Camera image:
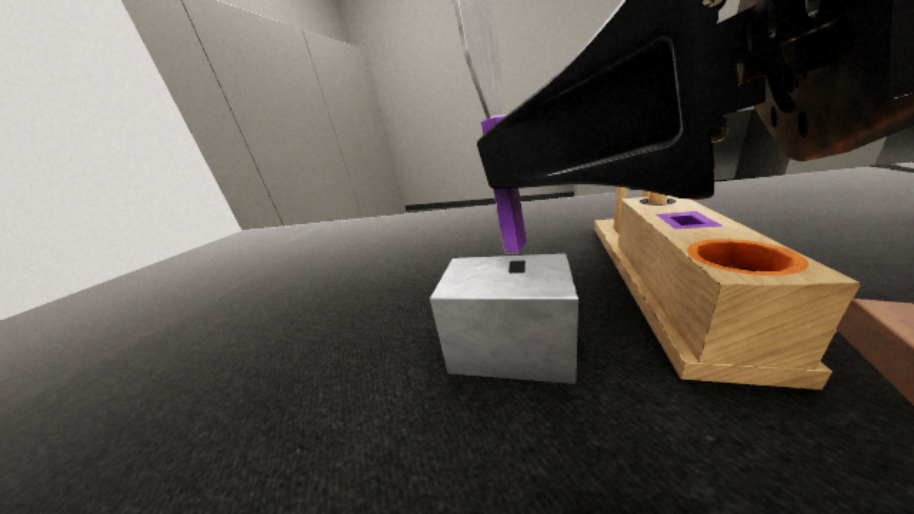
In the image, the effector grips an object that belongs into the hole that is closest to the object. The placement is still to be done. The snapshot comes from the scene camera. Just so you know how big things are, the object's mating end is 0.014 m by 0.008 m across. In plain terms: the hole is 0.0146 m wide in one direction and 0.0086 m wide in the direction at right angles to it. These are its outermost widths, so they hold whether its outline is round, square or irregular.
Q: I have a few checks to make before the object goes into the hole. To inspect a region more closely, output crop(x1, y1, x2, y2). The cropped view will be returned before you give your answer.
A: crop(440, 150, 590, 300)
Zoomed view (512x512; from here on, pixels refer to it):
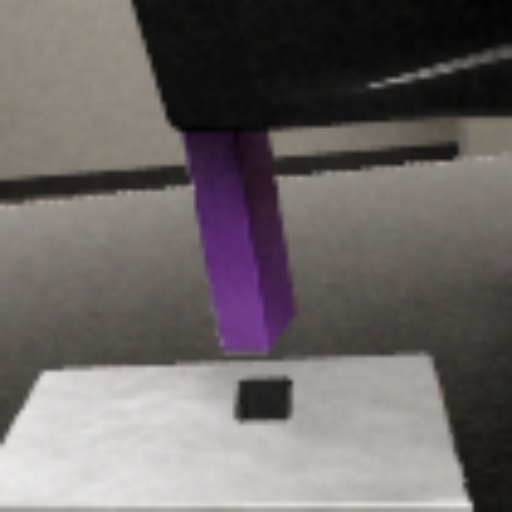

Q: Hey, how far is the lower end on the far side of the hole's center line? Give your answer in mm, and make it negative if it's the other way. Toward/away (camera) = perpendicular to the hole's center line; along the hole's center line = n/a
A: 0

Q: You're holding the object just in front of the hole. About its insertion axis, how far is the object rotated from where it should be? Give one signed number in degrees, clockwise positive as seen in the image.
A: +15.0°

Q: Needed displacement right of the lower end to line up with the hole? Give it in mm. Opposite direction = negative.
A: 0

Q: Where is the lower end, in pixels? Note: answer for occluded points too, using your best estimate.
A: (260, 335)

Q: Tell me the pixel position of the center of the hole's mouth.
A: (263, 399)

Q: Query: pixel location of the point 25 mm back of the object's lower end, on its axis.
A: (233, 174)

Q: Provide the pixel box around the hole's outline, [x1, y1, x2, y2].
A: [231, 376, 292, 422]

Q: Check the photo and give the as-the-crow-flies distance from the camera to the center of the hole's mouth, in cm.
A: 14.6 cm

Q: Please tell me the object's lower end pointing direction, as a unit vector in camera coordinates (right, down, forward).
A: [0.23, 0.90, 0.36]

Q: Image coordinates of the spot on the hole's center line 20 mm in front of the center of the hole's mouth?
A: (253, 279)

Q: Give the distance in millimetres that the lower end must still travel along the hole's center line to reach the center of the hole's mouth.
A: 11 mm

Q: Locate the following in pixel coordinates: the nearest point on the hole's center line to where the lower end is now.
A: (258, 336)

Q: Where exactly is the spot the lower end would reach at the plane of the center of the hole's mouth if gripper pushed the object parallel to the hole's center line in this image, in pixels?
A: (265, 398)

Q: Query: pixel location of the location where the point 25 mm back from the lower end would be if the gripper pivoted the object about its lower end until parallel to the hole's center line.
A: (247, 173)

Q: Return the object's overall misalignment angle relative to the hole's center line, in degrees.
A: 4.8 deg
